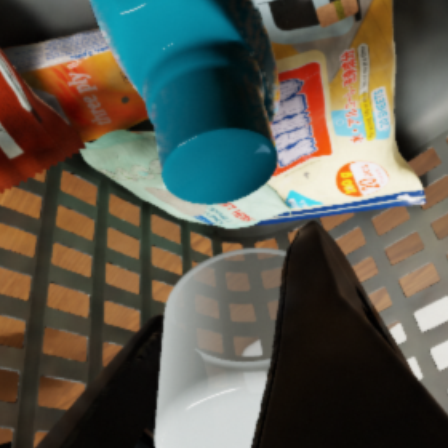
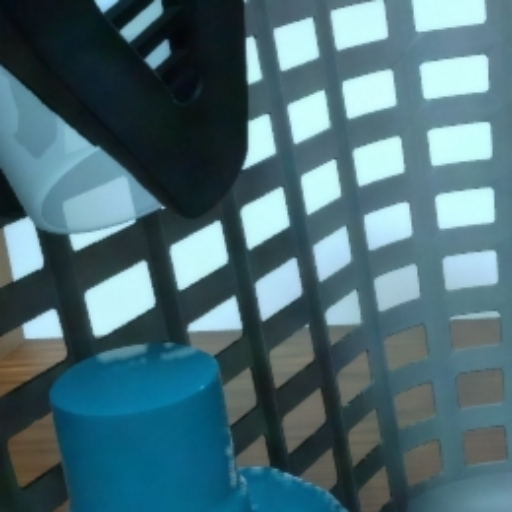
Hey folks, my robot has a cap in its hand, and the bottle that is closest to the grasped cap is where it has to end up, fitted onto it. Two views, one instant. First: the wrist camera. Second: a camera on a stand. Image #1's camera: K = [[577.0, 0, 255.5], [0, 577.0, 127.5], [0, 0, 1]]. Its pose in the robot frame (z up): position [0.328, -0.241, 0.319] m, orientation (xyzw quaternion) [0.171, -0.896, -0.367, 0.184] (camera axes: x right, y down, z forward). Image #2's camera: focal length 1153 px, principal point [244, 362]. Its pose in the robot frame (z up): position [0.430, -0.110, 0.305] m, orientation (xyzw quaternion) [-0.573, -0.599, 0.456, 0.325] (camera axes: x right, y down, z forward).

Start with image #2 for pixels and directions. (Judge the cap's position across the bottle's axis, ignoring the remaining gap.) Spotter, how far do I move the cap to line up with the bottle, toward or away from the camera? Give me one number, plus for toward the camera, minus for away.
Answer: +2 mm
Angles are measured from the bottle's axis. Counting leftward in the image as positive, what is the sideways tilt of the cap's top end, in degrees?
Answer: 15°
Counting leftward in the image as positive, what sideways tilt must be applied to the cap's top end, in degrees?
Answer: -15°
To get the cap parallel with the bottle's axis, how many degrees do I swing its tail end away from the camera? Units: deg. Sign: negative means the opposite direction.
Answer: 10
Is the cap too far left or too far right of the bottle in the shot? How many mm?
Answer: Right, 6 mm
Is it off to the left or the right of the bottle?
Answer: right
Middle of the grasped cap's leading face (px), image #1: [252, 310]
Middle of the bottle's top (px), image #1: [221, 172]
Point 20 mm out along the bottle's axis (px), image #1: [238, 252]
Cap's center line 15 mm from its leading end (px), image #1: [258, 380]
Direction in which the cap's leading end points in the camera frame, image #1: [-0.08, -0.51, 0.86]
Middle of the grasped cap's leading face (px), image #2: [135, 170]
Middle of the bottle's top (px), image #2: [133, 372]
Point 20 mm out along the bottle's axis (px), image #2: [109, 245]
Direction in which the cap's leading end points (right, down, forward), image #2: [0.36, 0.77, 0.53]
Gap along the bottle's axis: 30 mm
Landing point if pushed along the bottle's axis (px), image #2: [168, 361]
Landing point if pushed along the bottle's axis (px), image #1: [225, 188]
